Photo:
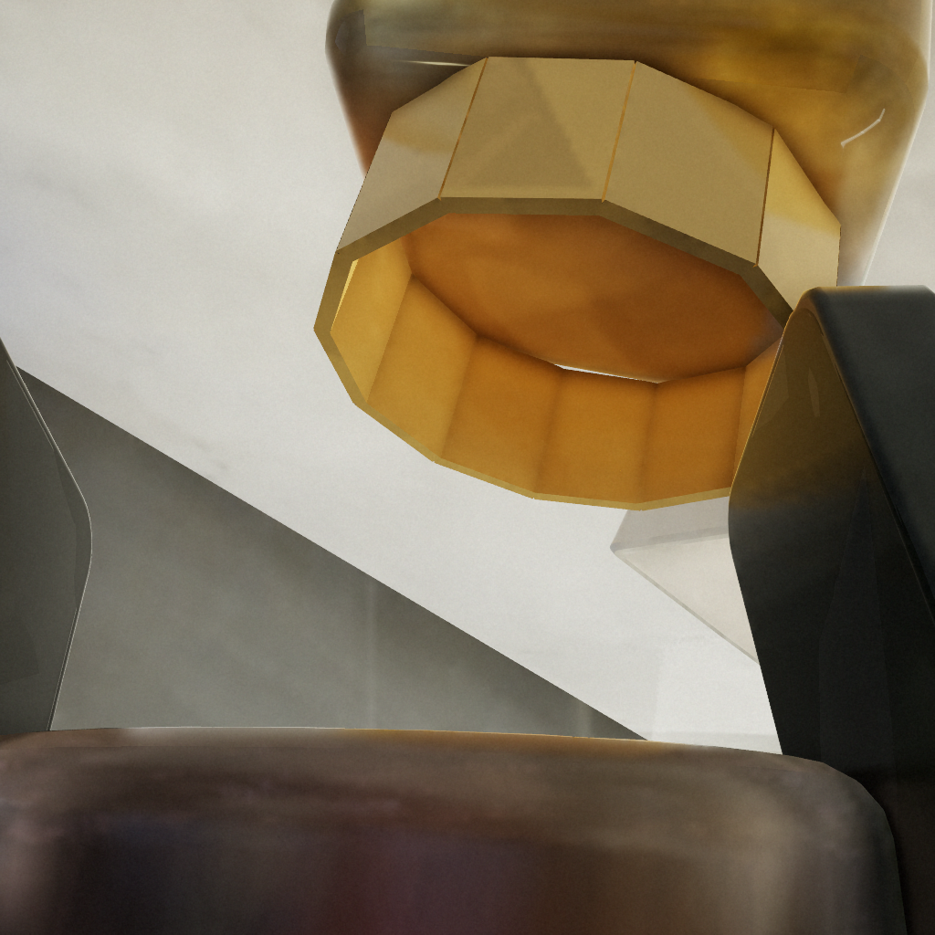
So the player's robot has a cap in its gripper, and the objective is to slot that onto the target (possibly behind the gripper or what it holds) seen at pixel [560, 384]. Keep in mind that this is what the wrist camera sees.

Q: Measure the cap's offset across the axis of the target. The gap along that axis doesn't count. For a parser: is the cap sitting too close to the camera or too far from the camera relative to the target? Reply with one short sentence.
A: It is too close to the camera.
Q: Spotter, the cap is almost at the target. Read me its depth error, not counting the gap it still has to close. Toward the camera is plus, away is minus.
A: +8.8 mm
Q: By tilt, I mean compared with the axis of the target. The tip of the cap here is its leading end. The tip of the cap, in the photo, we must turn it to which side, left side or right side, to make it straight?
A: right
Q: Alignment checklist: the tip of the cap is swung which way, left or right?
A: left
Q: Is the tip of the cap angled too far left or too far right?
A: Too far left
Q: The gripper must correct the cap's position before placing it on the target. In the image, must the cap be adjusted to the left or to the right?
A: To the right
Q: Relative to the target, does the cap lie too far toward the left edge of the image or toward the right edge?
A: It lies too far toward the left edge.
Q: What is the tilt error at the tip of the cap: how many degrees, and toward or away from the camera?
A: 7.3° toward the camera
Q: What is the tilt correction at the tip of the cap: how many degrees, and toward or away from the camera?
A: 7.3° away from the camera
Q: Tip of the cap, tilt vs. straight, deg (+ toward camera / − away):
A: 7.3°
